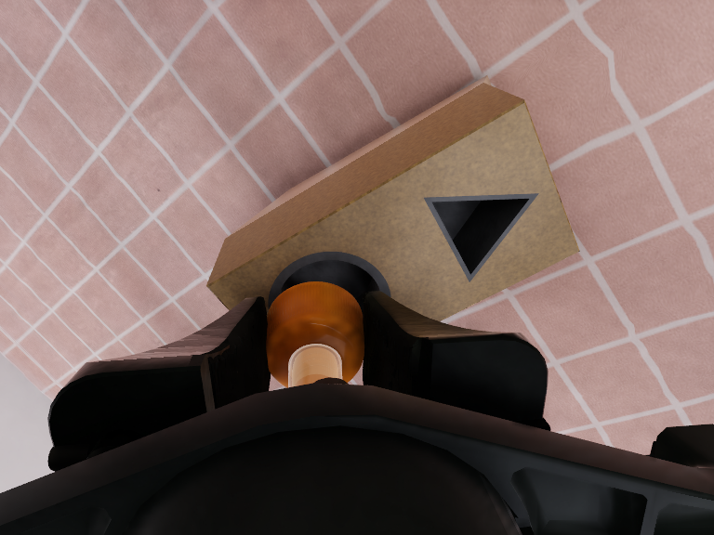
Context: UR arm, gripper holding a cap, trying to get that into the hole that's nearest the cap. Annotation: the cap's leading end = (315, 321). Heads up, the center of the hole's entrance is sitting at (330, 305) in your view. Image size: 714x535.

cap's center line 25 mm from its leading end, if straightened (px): (315, 373)
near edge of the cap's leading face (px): (313, 279)
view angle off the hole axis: 34.6°
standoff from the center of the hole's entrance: 9 mm
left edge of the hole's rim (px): (277, 307)

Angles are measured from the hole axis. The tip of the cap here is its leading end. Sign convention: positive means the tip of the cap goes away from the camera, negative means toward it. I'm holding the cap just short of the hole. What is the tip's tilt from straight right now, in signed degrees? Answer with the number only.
2.5

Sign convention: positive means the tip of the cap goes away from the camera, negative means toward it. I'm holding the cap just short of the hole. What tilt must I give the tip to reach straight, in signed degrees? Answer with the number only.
-2.5
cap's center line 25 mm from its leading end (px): (314, 370)
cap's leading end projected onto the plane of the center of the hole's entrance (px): (315, 305)

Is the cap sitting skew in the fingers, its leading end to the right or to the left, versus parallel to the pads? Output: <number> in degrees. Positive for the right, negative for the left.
1.8
